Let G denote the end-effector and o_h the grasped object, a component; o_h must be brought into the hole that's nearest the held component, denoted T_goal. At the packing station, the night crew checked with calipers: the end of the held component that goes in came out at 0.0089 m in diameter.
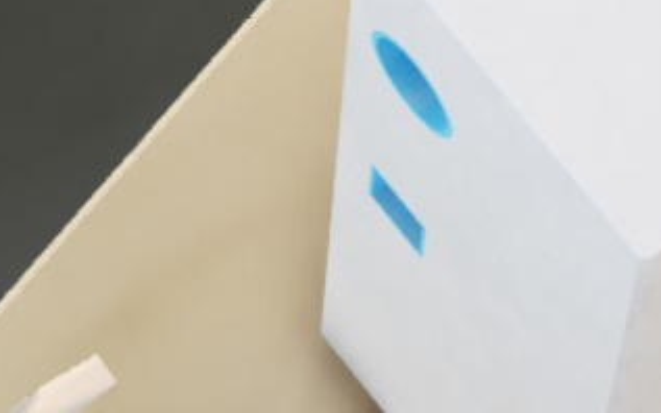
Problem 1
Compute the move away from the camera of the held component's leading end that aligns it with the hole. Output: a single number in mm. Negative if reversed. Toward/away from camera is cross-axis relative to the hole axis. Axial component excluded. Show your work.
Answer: Leading end at (106, 370), hole at (411, 84)
Gap along the axis ≈ 34.1 mm
Pushed straight in, it lands at (426, 140)
Its miss has a component of 20.8 px away from the camera
Scale that way ≈ 2.92 px/mm
Offset = 20.8 / 2.92 = 7.1 mm
=> -7.1
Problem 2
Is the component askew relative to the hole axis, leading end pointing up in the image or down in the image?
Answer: Down
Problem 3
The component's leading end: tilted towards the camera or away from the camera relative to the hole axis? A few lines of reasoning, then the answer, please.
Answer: If it were straight, the component would be seen about 79° from end-on
It's seen about 73° from end-on
Its back end leans 79 - 73 = 6° towards the camera, so its leading end points away from the camera
=> Away
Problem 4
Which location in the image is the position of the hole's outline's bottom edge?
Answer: (445, 131)
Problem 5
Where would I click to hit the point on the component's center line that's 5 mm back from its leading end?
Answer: (58, 400)
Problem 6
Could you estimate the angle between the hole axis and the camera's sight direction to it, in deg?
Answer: 76
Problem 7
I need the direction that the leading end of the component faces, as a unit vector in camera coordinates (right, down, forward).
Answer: [0.80, -0.48, 0.35]
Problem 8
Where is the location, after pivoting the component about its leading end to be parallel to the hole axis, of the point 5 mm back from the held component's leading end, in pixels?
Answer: (58, 404)
